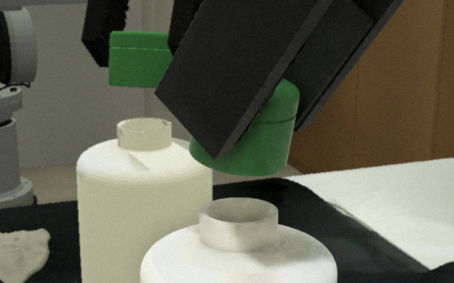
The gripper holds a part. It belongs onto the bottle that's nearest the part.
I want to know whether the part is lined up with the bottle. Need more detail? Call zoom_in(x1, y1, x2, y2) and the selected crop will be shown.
zoom_in(180, 120, 310, 250)
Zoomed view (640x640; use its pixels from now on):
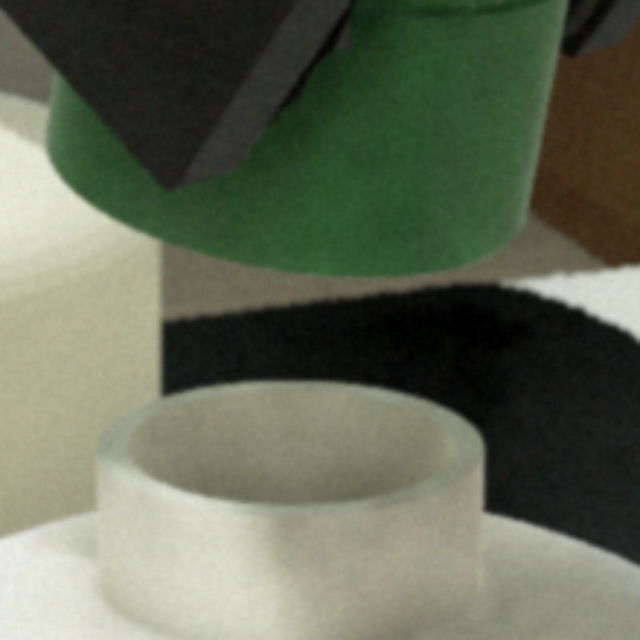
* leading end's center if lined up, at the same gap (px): x=291, y=175
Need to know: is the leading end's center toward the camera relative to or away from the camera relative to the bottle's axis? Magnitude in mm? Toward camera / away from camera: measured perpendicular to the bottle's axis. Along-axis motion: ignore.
0.2 mm toward
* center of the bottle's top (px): x=289, y=443
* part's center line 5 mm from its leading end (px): x=297, y=106
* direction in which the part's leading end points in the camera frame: [-0.15, 0.92, 0.36]
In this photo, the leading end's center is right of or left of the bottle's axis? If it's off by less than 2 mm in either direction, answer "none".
none
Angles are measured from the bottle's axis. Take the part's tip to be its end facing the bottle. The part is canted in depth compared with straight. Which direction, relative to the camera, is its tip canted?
Away from the camera
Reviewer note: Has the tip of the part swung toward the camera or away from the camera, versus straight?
The tip has swung 6° away from the camera.
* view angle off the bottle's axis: 69 degrees
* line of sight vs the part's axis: 68 degrees
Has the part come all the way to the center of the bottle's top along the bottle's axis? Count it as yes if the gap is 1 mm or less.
no
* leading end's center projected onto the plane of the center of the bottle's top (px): x=283, y=444
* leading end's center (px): x=285, y=176
